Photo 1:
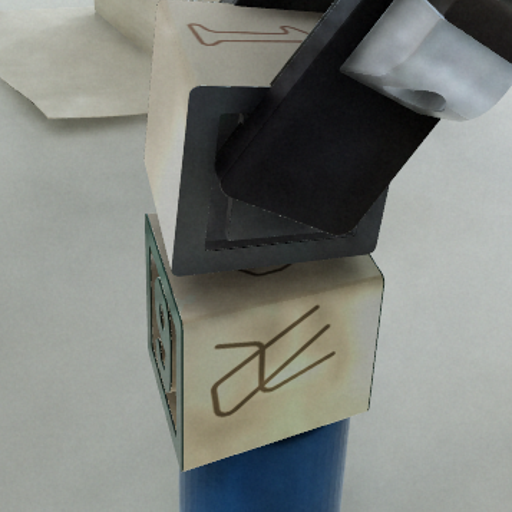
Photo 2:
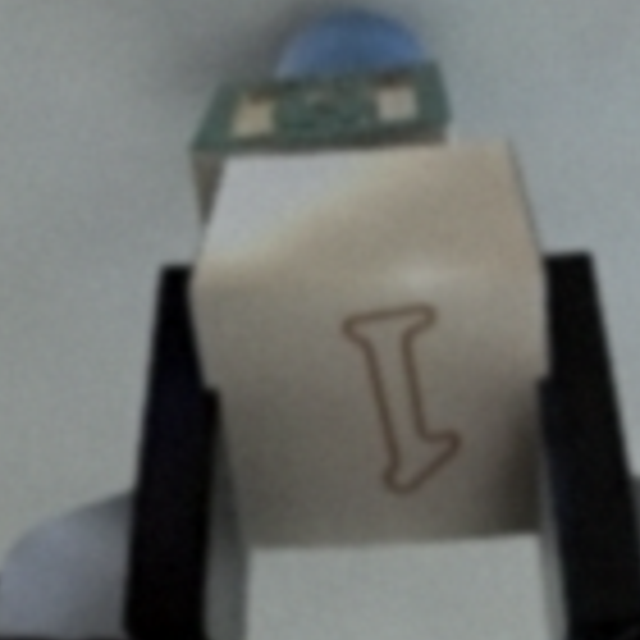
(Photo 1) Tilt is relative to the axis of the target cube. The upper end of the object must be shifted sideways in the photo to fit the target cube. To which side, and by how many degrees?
Left, 6°
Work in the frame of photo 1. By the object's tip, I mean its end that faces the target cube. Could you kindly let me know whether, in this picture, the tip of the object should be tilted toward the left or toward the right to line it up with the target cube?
The tip should be tilted toward the right.
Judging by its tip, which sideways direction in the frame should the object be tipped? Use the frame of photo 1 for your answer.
Right
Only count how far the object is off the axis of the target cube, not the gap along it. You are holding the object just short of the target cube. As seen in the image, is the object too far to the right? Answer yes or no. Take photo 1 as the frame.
No
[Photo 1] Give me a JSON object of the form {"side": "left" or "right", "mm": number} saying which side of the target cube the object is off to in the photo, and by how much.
{"side": "left", "mm": 1.1}
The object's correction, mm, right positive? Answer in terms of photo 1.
1.1 mm
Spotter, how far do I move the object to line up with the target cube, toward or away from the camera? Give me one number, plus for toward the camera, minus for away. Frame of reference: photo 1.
+4.7 mm
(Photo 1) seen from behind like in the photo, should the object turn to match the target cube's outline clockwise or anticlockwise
anticlockwise
